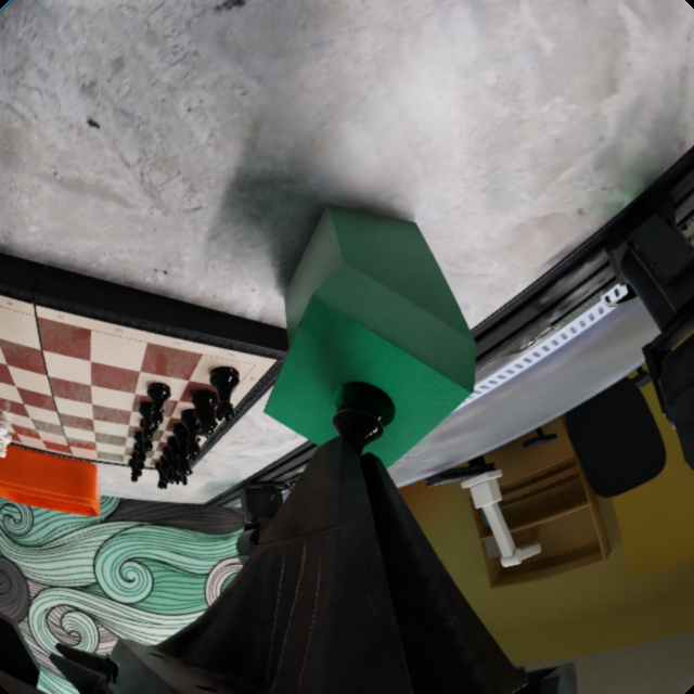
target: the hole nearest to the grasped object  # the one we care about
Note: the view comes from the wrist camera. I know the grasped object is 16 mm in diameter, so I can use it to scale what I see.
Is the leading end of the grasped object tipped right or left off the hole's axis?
left
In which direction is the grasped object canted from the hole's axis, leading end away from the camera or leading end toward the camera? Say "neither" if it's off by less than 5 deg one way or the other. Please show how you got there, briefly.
If it were straight, the grasped object would be seen about 49° from end-on
It's seen about 64° from end-on
Its back end leans 64 - 49 = 15° away from the camera, so its leading end points toward the camera
Final answer: toward
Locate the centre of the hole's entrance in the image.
[364, 406]
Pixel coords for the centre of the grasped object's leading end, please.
[360, 414]
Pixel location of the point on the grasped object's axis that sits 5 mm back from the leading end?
[356, 429]
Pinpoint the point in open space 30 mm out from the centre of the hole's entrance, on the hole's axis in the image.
[329, 484]
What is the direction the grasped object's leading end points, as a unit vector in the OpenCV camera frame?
[0.26, -0.76, 0.60]
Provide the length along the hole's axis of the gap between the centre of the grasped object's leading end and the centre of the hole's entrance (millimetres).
3.4 mm
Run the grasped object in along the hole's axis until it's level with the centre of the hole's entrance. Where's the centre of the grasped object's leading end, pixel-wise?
[364, 407]
